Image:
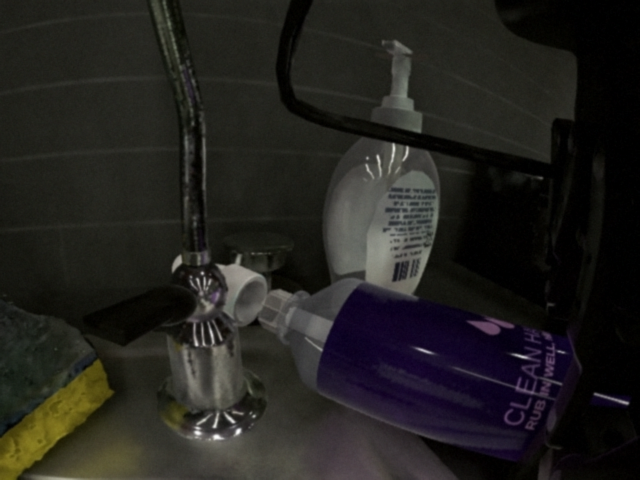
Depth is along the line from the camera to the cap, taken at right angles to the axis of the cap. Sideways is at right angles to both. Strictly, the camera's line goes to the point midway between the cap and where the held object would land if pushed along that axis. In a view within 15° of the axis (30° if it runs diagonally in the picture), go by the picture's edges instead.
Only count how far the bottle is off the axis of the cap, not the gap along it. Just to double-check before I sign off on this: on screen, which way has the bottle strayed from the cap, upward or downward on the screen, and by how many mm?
Upward, 1 mm
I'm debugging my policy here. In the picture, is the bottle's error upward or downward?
Upward
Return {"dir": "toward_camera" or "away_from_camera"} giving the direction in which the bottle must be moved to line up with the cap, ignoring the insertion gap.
{"dir": "toward_camera"}
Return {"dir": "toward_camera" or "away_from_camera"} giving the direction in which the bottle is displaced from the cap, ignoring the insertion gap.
{"dir": "away_from_camera"}
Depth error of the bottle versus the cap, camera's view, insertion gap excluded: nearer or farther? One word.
farther
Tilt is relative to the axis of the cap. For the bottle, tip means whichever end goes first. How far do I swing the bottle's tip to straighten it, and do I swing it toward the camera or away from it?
2°, toward the camera
